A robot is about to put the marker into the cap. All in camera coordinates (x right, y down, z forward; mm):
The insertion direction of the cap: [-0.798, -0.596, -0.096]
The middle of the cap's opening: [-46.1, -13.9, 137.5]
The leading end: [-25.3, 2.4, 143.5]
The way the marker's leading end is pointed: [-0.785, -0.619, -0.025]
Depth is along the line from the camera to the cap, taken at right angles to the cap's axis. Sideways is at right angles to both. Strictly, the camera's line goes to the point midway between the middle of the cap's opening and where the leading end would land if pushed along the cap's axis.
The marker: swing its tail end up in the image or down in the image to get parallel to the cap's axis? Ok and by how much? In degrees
2° up

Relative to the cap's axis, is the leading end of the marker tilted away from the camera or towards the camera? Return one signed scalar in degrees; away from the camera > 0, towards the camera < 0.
+4

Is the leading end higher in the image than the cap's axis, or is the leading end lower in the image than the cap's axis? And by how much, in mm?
0.2 mm lower

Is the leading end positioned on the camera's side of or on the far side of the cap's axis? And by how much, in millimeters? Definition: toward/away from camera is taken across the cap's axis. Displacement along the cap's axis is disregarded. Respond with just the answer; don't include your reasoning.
3.5 mm to the far side
